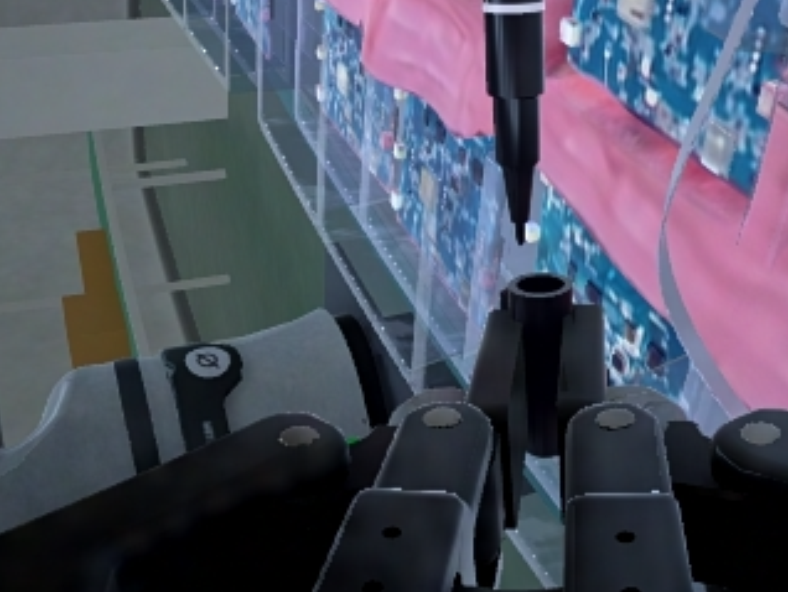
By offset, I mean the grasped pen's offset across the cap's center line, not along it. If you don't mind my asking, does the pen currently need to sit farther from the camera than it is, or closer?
closer
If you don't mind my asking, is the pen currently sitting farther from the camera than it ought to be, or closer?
farther
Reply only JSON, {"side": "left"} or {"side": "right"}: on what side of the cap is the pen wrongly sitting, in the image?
{"side": "left"}
